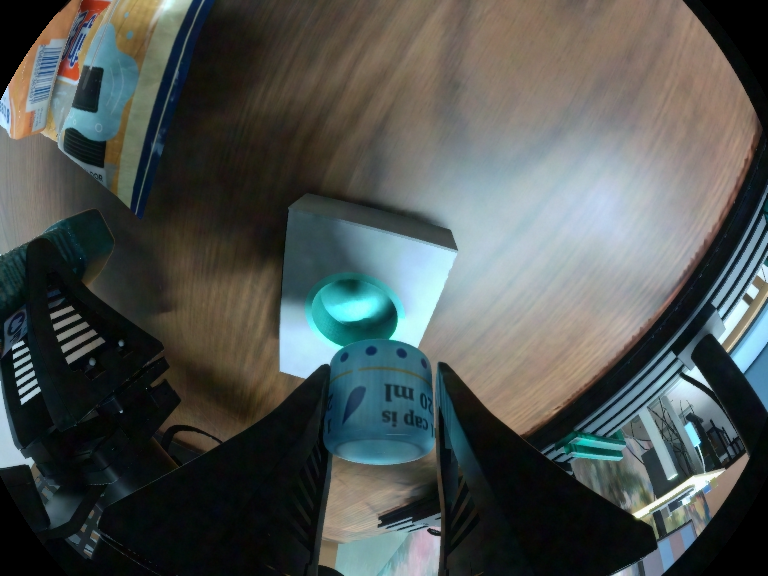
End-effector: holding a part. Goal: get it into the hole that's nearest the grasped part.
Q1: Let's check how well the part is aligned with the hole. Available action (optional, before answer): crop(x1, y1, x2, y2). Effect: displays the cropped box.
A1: crop(230, 200, 500, 470)
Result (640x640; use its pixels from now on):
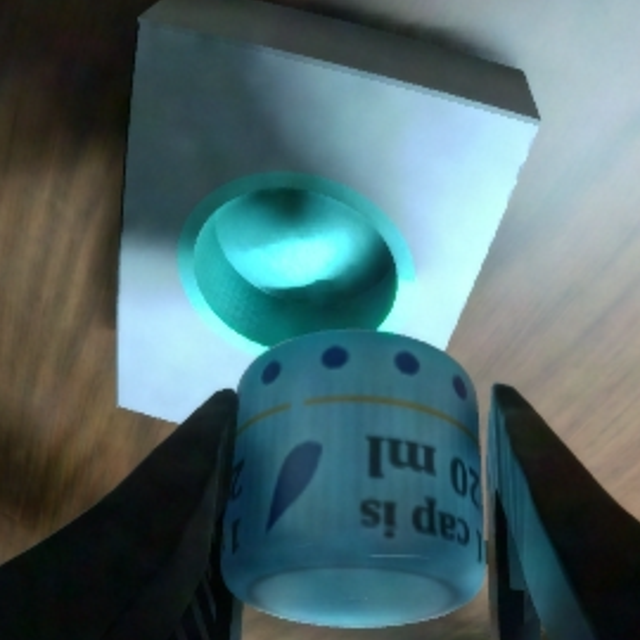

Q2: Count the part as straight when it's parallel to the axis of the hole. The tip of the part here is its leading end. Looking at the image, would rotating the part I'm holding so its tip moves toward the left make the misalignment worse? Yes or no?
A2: Yes

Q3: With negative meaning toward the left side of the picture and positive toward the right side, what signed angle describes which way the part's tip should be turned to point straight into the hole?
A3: +5°

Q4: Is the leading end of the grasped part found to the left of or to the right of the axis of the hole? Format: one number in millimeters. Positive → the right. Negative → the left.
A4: 13

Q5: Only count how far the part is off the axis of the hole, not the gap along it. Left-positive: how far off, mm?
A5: -13 mm

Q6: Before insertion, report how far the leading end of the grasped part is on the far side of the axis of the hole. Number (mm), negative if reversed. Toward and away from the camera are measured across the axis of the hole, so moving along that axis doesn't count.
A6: -4

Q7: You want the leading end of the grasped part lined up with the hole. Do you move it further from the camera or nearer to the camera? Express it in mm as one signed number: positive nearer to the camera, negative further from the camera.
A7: -4

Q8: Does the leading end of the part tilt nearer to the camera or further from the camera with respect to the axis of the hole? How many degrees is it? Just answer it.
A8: 8° nearer

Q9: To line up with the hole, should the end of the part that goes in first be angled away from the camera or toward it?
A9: away

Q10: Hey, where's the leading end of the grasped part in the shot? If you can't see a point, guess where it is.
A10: x=356, y=398

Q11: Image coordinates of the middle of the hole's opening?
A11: x=293, y=278

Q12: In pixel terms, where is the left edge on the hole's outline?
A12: x=193, y=257

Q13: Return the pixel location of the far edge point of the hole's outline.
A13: x=282, y=351

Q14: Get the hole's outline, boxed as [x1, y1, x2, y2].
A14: [193, 188, 397, 353]

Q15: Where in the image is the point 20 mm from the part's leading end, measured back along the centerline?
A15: x=353, y=526

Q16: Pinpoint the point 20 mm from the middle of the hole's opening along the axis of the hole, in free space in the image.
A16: x=273, y=355

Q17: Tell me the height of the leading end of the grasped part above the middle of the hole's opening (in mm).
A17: 29
